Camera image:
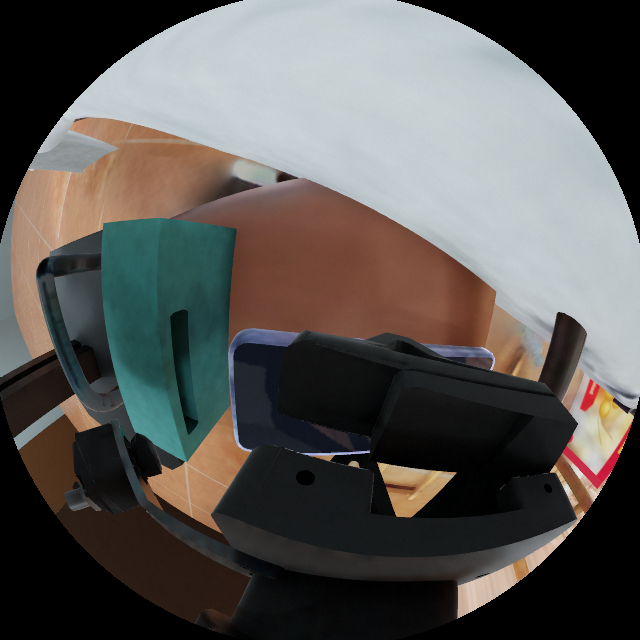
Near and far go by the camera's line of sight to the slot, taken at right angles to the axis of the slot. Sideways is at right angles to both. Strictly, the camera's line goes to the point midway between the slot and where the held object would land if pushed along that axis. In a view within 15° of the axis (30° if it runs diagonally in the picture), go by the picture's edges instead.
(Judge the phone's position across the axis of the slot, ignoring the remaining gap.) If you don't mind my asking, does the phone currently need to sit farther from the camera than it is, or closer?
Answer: closer
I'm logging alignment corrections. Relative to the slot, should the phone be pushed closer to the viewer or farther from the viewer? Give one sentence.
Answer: It should be pushed closer to the viewer.
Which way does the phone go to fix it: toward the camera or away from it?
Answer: Toward the camera, 3.0 mm.
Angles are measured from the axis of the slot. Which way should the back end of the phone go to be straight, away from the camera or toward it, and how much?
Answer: Toward the camera, 10.9 degrees.
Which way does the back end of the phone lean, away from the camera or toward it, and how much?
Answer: Away from the camera, 10.9 degrees.
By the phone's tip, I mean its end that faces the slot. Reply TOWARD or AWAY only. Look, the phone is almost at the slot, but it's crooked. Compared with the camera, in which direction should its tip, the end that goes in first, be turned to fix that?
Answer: AWAY
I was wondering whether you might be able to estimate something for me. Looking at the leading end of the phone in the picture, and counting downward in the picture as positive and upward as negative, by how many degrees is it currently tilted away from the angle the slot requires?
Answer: +11.2°
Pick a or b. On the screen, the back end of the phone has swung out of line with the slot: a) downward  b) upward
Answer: b
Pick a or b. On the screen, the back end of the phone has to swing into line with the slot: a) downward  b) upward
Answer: a
